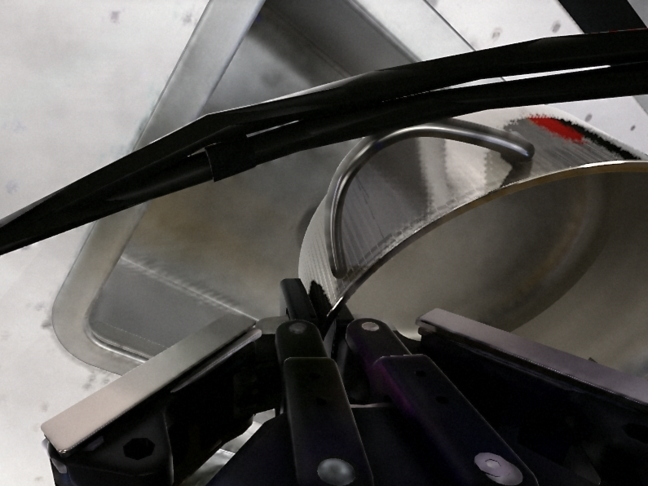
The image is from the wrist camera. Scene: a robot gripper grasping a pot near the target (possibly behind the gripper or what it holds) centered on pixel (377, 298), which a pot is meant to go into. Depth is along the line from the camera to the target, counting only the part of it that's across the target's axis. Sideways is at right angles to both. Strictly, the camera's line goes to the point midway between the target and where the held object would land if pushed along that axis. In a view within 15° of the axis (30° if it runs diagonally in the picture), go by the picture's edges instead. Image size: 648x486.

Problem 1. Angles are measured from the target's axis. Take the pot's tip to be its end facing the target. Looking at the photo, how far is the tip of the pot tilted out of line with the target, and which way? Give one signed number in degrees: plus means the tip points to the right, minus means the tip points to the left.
11°
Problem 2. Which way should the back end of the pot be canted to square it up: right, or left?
It should be canted right.
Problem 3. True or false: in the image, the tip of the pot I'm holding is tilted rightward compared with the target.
True
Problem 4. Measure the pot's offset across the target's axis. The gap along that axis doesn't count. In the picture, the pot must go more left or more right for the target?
More left
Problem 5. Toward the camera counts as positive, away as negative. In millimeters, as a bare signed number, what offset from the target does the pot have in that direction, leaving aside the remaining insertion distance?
12.1
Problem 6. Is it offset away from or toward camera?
Toward
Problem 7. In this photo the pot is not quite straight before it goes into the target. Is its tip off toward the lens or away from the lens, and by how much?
Toward the lens, 2°
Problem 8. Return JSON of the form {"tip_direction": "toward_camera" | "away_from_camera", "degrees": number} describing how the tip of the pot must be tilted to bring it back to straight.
{"tip_direction": "away_from_camera", "degrees": 2}
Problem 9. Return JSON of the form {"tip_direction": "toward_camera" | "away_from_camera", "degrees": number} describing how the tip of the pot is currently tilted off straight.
{"tip_direction": "toward_camera", "degrees": 2}
